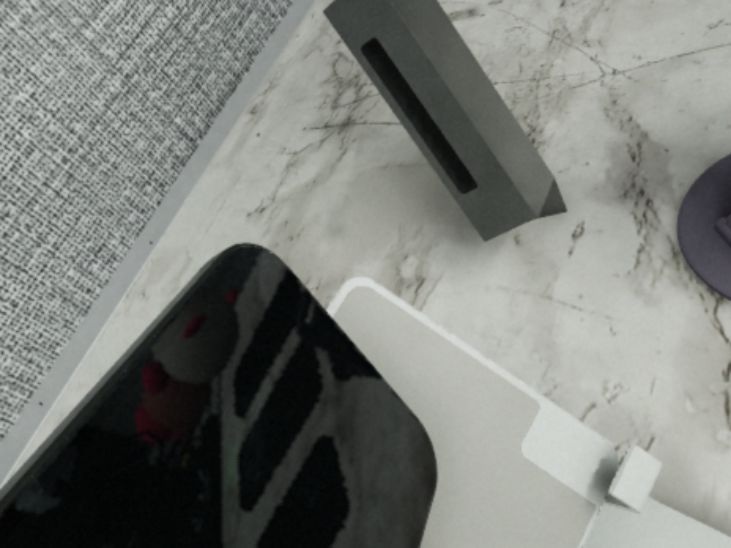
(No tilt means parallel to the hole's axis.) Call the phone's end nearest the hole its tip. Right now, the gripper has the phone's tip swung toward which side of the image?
Left

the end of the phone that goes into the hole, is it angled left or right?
left

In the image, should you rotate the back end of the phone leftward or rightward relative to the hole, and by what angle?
Leftward, 5°

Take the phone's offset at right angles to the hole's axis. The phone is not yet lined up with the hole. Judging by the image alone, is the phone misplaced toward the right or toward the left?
Toward the right

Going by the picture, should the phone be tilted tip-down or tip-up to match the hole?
tip-down
